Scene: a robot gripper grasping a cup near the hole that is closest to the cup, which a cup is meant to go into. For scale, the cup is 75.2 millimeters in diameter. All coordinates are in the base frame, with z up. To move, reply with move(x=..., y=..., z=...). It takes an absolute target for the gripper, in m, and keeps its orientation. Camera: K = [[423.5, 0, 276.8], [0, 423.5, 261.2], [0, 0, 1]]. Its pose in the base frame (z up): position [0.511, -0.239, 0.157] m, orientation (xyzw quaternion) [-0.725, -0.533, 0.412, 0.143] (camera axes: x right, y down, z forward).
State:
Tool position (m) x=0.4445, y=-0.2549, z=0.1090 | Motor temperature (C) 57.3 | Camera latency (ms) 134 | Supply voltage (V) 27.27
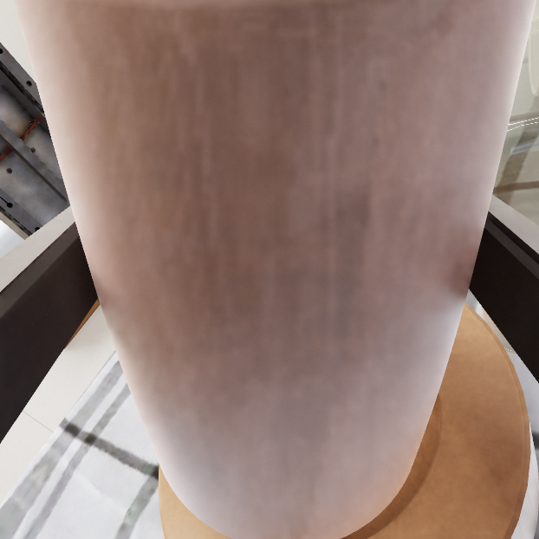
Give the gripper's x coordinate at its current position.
0.4445
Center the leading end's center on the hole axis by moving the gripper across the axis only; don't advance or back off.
move(x=0.4396, y=-0.2534, z=0.1090)
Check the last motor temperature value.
57.3 C
